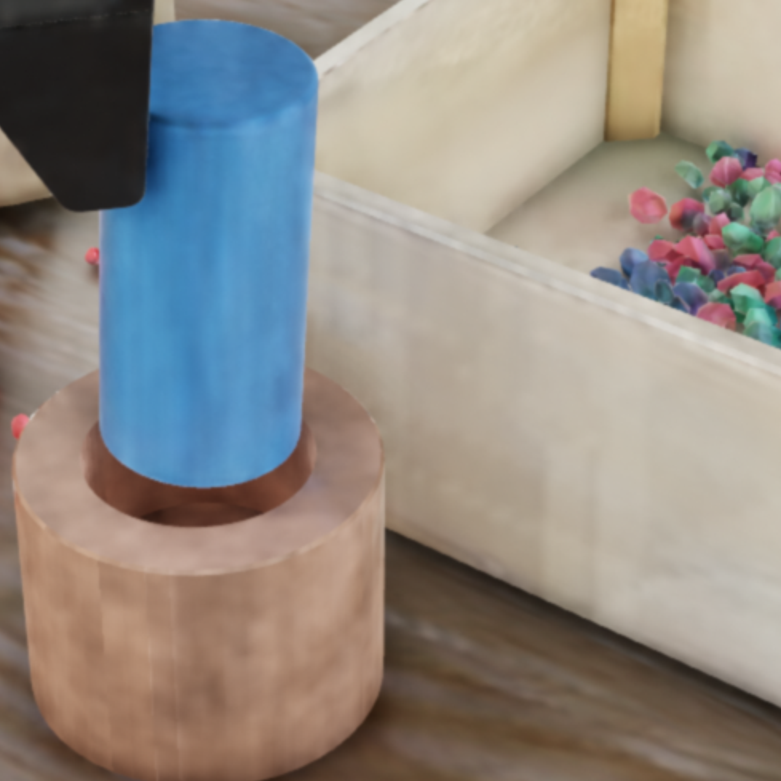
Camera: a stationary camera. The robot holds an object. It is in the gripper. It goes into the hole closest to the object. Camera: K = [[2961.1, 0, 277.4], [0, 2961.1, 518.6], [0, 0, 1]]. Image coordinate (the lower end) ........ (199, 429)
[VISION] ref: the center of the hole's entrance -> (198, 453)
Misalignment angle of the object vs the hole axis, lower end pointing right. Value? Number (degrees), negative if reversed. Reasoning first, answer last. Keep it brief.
Lower end at (199, 429)
50 mm back along its center line: (209, 133)
If it were straight, that would be at (187, 135)
The difference has a component of 22.4 px right
At about 7.34 px/mm, that's 22.4 / 7.34 = 3.1 mm
Its top leans asin(3.1 / 50) = 4° that way, so its lower end points left
Answer: -4
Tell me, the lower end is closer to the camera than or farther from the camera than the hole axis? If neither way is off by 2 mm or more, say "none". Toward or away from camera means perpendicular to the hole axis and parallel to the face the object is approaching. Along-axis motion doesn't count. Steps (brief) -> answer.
Lower end at (199, 429), hole at (198, 453)
Gap along the axis ≈ 4.4 mm
Pushed straight in, it lands at (200, 452)
Its miss has a component of 0.7 px farther from the camera
Scale that way ≈ 4.09 px/mm
Offset = 0.7 / 4.09 = 0.2 mm
Answer: none
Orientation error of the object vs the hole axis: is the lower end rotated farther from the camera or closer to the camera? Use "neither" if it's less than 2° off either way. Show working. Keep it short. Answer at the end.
If it were straight, the object would be seen about 53° from end-on
It's seen about 54° from end-on
Its top leans 54 - 53 = 1° farther from the camera, so its lower end points closer to the camera
Answer: neither
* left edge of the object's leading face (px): (99, 428)
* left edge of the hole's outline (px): (79, 458)
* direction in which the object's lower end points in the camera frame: [-0.04, 0.79, 0.61]
